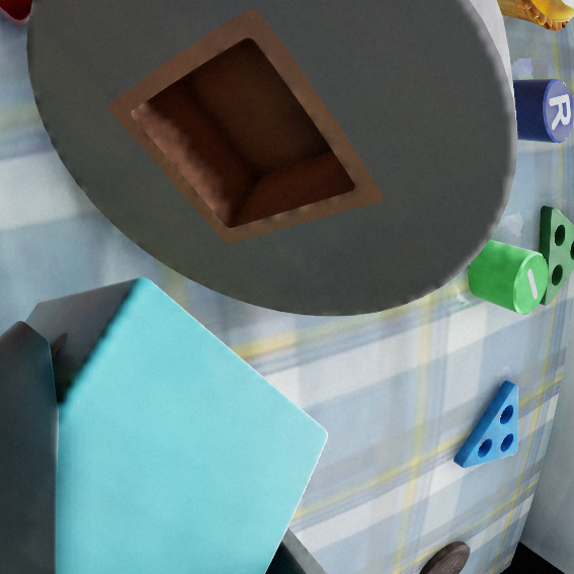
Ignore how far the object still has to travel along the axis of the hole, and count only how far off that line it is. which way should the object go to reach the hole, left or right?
left

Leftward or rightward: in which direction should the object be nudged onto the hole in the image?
Leftward

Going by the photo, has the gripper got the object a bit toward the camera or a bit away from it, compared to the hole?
A bit toward the camera, 5.1 mm.

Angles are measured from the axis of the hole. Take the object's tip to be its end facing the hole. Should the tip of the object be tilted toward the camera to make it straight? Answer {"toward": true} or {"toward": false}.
{"toward": false}

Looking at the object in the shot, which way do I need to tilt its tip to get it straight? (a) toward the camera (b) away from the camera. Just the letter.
b

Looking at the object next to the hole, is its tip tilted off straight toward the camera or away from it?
Its tip is tilted off toward the camera.
